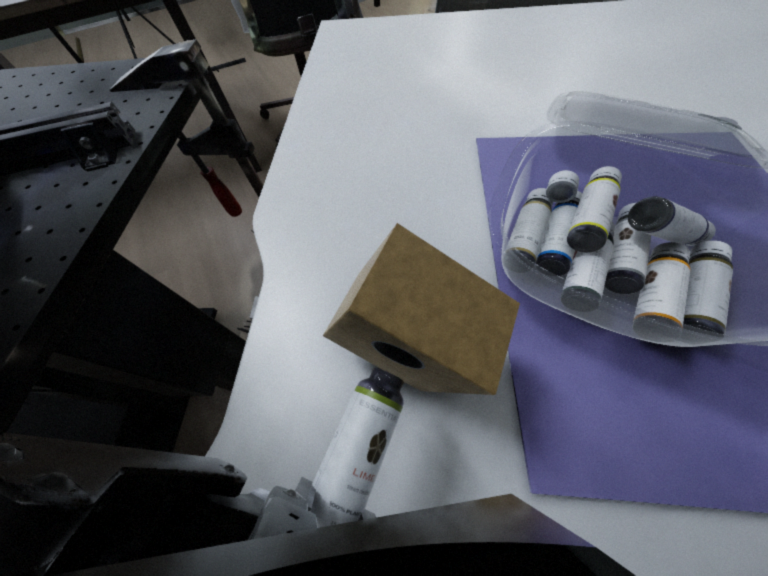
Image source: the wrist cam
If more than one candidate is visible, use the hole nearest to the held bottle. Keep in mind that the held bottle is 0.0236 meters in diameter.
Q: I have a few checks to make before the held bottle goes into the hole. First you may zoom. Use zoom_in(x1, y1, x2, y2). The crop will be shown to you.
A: zoom_in(280, 280, 530, 530)
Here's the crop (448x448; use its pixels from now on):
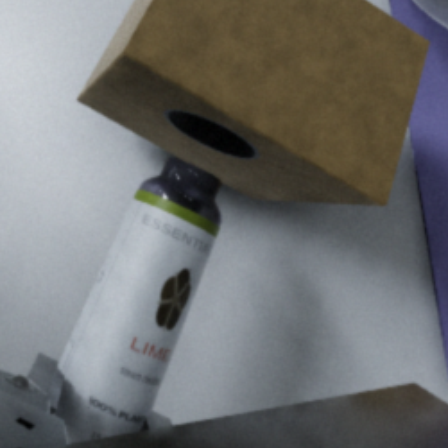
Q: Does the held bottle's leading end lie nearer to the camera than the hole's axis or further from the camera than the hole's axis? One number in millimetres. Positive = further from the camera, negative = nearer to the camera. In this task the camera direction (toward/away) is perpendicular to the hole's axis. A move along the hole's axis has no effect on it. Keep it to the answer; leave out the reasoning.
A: -2.1
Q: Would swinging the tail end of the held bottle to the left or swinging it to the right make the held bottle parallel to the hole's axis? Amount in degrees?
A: left, 1°
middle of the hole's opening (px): x=210, y=135
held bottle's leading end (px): x=194, y=170
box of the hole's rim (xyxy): [167, 111, 255, 158]
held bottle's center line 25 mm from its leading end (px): x=155, y=265
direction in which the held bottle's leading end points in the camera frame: [0.40, -0.82, 0.41]
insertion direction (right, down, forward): [0.42, -0.80, 0.42]
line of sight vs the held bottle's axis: 81°
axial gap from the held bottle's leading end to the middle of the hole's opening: 11.2 mm
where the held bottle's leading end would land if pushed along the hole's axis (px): x=210, y=133
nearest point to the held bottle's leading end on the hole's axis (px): x=194, y=172
